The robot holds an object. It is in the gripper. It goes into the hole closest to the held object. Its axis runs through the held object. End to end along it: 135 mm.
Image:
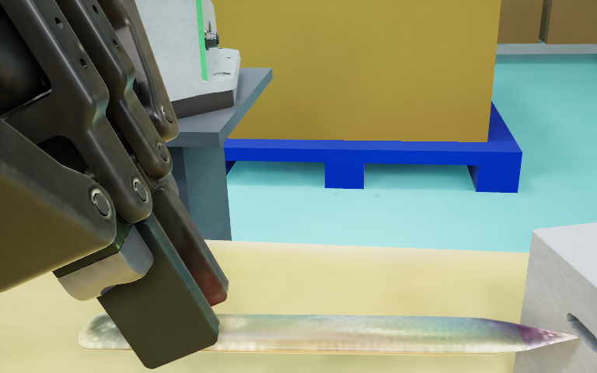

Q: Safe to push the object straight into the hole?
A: Not yet. Tilt the object's rear end 9° toward the bottom of the picture and 10° nearer to the camera, pivoting on its leading end. Move the object 1 mm toward the top of the picture and 1 mm nearer to the camera. Then guide it straight in.

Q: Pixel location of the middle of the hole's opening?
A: (583, 332)

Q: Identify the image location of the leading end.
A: (577, 336)

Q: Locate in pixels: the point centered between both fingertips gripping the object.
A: (191, 325)

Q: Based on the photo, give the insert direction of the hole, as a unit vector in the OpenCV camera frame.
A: [0.99, -0.09, 0.14]

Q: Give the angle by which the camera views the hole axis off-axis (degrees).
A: 59

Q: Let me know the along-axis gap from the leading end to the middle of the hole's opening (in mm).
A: 2

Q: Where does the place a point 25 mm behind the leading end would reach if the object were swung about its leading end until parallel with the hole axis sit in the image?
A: (488, 349)

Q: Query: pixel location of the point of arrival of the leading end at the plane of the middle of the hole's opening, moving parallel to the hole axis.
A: (583, 336)

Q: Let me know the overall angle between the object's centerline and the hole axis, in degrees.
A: 13
